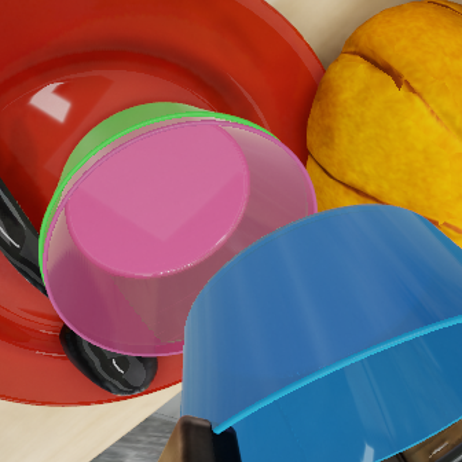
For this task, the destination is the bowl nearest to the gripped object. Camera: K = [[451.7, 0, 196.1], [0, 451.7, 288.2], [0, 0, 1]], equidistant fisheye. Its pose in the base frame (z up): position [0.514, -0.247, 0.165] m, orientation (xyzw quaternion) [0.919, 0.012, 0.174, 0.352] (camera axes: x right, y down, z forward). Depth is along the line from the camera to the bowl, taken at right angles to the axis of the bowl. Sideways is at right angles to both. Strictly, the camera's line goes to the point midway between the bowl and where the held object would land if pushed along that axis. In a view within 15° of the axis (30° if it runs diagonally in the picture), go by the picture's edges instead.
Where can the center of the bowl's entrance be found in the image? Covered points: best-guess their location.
(190, 257)

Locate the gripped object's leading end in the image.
(318, 304)

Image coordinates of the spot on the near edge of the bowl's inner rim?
(113, 154)

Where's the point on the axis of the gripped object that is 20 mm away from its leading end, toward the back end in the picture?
(339, 352)

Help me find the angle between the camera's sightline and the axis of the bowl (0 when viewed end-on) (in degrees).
42

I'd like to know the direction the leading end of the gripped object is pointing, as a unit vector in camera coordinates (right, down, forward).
[-0.21, -0.77, 0.61]

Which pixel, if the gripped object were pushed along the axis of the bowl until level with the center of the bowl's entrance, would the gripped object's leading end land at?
(263, 228)

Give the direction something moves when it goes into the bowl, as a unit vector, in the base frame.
[0.00, 0.00, -1.00]

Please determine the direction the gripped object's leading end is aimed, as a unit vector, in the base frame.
[0.08, 0.15, -0.98]

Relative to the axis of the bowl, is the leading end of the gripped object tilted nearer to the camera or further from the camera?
Nearer

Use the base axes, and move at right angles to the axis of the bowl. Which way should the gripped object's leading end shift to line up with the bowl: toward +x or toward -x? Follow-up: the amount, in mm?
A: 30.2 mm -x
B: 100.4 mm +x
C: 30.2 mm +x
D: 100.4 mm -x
A

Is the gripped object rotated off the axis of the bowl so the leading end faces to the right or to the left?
Right

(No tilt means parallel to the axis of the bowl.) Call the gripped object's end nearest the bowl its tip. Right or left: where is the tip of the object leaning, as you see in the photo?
right
